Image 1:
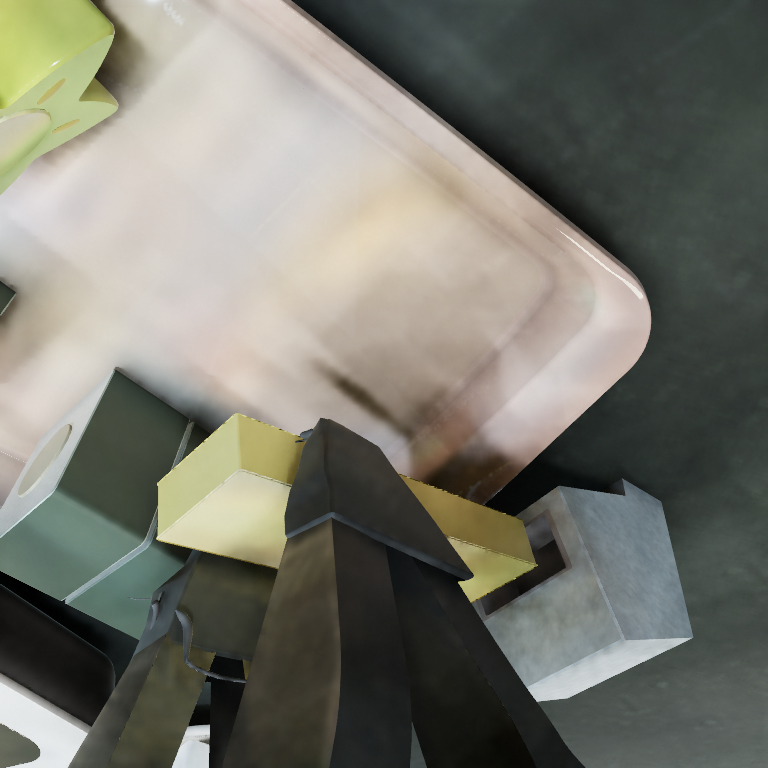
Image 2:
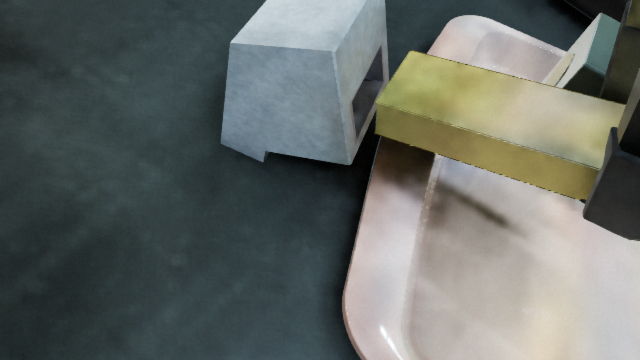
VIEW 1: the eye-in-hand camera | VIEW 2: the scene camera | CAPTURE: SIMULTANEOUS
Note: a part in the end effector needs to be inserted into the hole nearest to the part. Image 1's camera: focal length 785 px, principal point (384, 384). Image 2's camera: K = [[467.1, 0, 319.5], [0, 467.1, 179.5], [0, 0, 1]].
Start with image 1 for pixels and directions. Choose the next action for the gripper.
Swing the part's tail end 9.0 degrees down in the image and 3.2 degrees farther from the camera, pivoting on its leading end. Shift the part 2.2 mm closer to the camera. Then slide it straight in.
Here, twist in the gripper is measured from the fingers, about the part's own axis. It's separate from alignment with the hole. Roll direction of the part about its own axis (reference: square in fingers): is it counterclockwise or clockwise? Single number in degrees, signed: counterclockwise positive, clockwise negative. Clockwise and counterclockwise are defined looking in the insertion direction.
0.9
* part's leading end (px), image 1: (489, 566)
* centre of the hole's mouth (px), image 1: (514, 566)
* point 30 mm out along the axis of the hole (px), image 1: (416, 561)
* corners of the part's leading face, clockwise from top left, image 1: (445, 567), (524, 519), (539, 566), (456, 612)
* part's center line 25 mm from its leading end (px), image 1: (412, 543)
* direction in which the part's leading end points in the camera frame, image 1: [0.72, 0.33, 0.61]
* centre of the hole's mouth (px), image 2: (369, 91)
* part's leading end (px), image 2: (392, 90)
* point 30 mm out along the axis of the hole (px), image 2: (483, 103)
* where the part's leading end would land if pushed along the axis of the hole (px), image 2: (371, 88)
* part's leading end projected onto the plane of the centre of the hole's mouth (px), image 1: (507, 567)
